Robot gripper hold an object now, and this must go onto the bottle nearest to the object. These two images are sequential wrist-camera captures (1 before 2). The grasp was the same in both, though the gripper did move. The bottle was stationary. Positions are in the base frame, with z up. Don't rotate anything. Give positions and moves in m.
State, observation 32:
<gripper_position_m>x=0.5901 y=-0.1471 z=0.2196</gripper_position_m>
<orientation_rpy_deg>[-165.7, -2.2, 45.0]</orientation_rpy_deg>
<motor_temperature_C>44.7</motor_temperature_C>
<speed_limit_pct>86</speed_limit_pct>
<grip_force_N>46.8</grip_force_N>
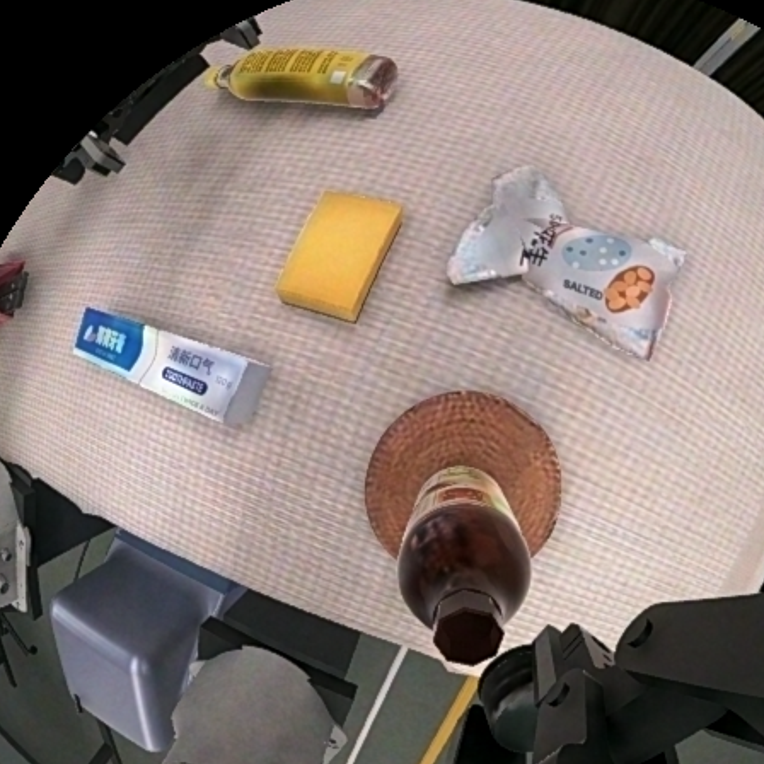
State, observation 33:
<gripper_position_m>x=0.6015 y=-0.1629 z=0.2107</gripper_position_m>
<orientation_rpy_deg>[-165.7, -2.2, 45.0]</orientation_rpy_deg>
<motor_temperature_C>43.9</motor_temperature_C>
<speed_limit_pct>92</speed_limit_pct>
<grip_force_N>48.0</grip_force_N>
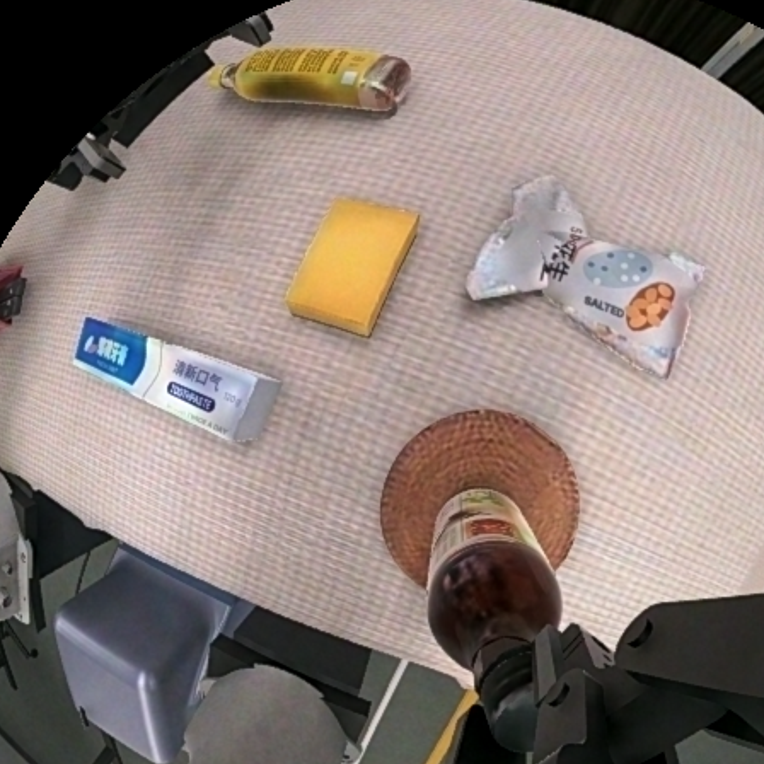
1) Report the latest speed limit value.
92%

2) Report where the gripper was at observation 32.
x=0.5901 y=-0.1471 z=0.2196

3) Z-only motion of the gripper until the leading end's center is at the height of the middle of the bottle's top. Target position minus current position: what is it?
x=0.0000 y=0.0000 z=-0.0067
